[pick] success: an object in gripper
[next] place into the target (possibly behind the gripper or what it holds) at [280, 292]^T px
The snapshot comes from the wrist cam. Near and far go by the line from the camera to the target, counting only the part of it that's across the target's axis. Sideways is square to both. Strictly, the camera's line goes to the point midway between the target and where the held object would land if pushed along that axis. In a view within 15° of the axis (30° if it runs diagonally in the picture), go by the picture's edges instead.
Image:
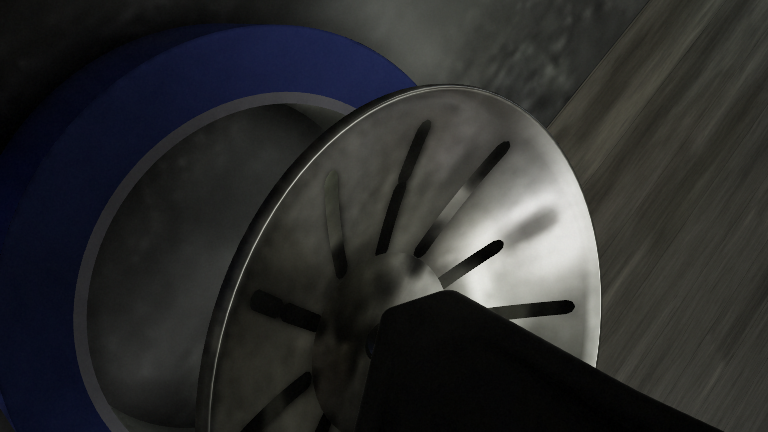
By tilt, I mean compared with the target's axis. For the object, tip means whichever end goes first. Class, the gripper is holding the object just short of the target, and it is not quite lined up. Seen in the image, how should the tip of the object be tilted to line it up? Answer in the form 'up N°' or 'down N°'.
up 7°
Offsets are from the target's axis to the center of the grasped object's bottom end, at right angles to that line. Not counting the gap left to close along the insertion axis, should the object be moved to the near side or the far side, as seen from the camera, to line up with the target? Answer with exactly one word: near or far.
far
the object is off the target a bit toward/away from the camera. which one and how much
toward, 4.0 mm
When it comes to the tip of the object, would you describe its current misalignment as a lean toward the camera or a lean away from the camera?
Toward
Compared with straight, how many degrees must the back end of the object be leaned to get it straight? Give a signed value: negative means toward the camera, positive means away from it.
-2°
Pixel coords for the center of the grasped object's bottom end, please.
[377, 341]
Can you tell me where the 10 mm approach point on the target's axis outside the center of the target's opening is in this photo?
[306, 306]
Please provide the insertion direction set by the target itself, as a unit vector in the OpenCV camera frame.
[-0.61, -0.20, 0.77]
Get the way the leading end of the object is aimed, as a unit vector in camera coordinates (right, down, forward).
[-0.68, -0.11, 0.72]
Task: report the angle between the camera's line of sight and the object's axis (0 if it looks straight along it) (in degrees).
45
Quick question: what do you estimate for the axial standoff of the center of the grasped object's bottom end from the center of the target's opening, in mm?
36.6
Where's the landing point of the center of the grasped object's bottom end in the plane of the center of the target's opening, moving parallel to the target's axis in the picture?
[267, 281]
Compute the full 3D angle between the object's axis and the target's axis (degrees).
7
